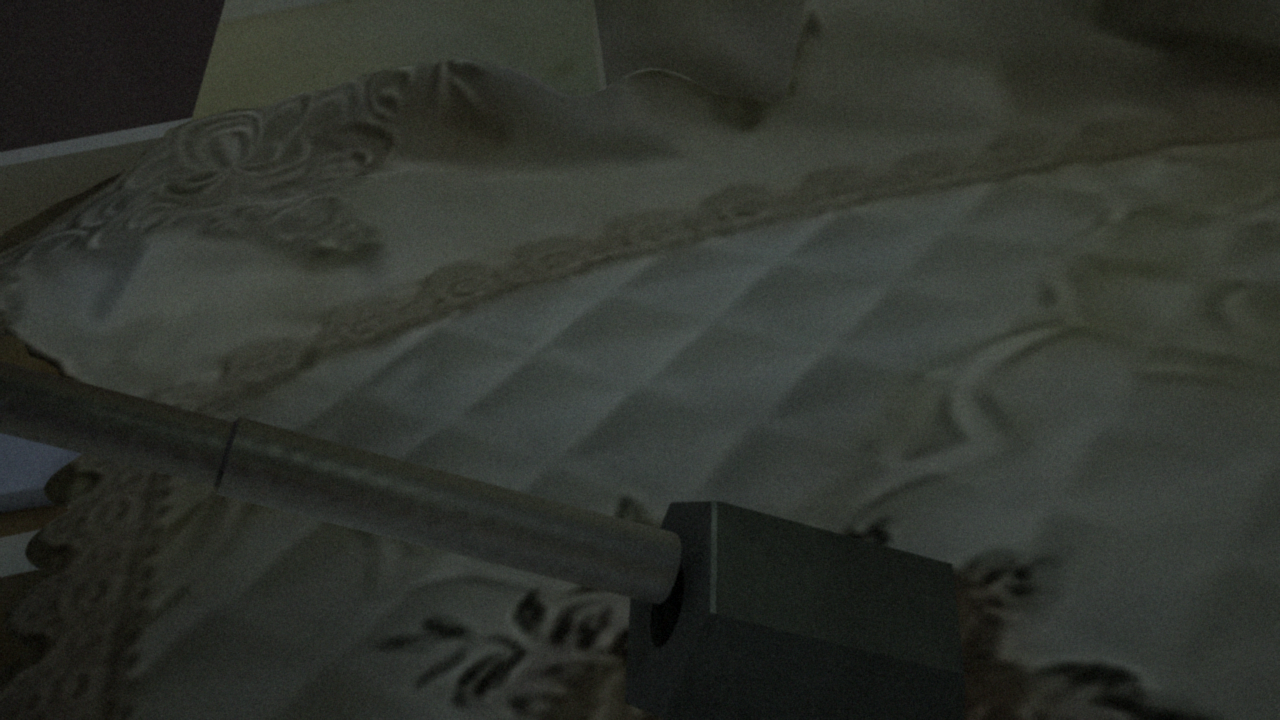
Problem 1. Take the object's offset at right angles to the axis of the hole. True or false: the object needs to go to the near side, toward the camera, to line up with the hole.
False
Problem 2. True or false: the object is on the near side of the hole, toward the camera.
True
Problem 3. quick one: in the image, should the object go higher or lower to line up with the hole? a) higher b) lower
b
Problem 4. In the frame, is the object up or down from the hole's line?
It's up from the line in the frame.
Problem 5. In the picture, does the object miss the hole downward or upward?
It misses upward in the picture.
